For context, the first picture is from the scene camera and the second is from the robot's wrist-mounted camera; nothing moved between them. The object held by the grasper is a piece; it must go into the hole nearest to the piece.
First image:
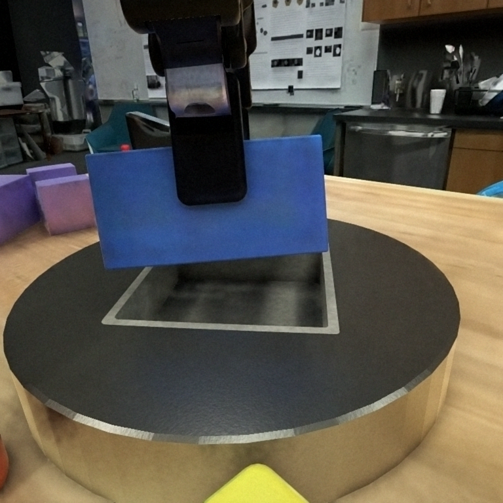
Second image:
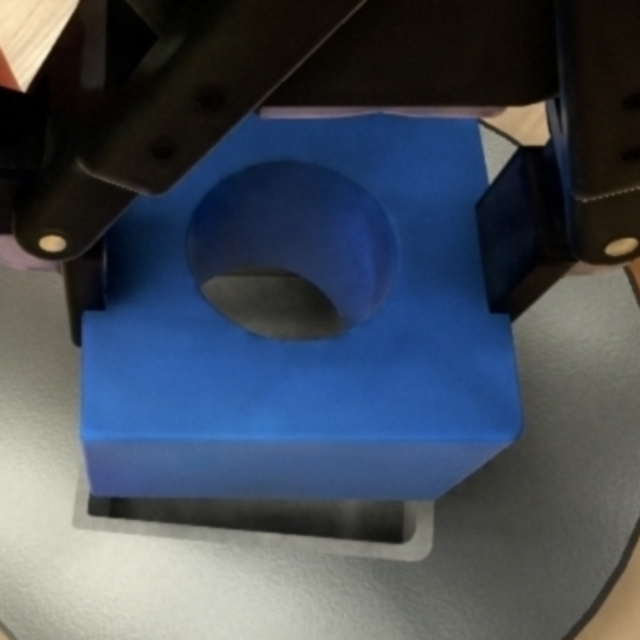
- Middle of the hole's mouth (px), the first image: (234, 274)
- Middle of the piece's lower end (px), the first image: (224, 240)
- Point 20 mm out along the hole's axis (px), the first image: (231, 230)
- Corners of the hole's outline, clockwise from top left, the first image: (174, 239), (321, 241), (328, 328), (111, 319)
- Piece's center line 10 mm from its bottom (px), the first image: (221, 216)
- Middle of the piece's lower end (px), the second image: (259, 338)
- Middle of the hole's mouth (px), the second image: (255, 375)
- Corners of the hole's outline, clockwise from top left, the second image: (122, 236), (425, 235), (418, 546), (85, 516)
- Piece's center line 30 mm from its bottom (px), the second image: (283, 269)
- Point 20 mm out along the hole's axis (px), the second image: (251, 345)
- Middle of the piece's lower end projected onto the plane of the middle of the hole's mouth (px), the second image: (261, 362)
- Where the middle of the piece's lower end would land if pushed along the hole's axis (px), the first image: (226, 272)
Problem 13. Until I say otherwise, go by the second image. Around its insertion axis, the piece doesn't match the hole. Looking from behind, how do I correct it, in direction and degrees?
Clockwise by 7°
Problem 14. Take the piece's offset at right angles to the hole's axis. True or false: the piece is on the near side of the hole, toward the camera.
False
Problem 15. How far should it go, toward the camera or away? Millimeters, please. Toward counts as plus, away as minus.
+3 mm
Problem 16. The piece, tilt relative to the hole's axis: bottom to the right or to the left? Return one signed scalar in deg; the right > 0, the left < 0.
-11
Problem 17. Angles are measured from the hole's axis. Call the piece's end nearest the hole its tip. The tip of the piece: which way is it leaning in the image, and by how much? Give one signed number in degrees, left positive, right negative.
11°
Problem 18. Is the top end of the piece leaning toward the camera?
No
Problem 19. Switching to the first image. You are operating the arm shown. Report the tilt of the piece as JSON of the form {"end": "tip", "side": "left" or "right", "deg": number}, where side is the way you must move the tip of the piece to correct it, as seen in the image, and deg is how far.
{"end": "tip", "side": "left", "deg": 2}
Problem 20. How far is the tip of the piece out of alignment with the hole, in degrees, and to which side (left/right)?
2 degrees, right
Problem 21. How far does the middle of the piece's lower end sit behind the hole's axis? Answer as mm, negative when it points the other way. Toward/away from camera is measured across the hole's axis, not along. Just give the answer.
2
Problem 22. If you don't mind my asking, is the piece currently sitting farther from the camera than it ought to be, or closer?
farther
